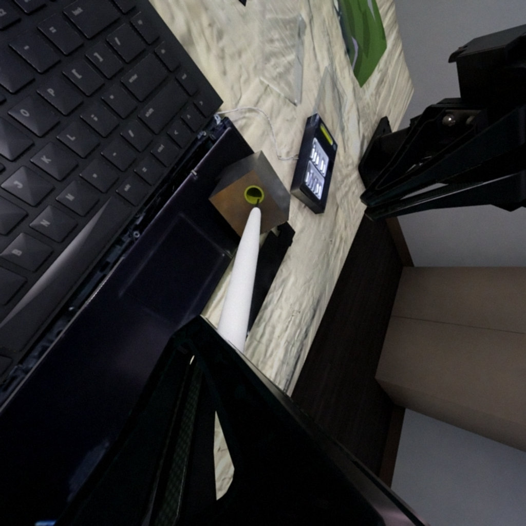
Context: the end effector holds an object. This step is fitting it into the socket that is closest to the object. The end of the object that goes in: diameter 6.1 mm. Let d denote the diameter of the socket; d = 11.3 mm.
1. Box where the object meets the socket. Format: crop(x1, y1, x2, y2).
crop(210, 150, 310, 250)
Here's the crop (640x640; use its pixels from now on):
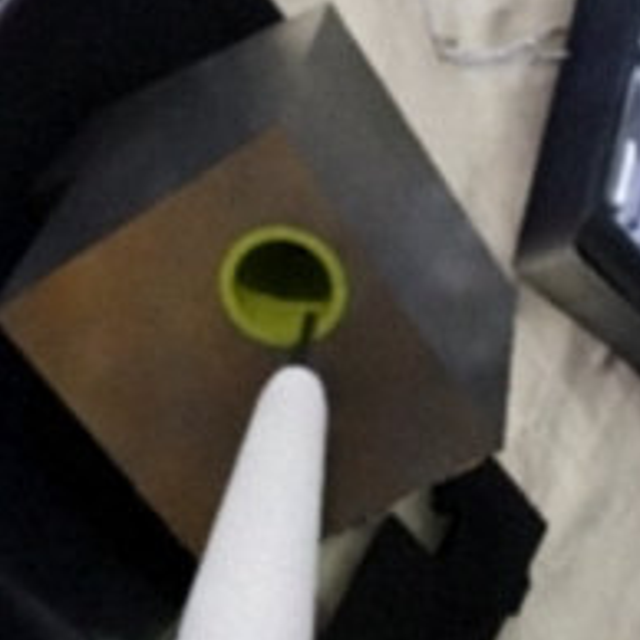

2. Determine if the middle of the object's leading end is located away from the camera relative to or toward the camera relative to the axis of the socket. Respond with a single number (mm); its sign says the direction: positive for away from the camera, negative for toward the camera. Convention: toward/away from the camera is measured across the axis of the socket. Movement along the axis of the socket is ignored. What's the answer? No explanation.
0

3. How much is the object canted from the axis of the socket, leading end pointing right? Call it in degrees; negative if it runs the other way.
-2

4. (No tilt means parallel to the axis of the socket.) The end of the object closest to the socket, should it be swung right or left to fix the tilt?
It should be swung right.

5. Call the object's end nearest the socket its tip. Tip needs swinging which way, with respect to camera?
Toward the camera.

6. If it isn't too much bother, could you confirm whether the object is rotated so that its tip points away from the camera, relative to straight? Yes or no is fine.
Yes

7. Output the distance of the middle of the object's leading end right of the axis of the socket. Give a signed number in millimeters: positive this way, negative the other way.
+4

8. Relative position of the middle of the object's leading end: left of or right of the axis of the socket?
right

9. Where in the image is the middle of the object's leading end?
[312, 311]

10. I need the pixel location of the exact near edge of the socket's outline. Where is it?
[297, 242]

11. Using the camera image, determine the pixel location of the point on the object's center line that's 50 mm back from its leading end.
[262, 557]

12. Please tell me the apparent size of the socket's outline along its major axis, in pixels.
103 px

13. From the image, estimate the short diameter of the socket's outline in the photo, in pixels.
93 px

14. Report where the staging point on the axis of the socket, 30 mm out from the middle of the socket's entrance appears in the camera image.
[235, 424]

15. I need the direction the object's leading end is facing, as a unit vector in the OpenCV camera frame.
[0.07, -0.62, 0.78]

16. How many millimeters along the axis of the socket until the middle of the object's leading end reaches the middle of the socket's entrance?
3 mm

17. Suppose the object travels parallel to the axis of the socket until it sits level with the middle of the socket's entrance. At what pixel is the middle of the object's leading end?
[315, 300]
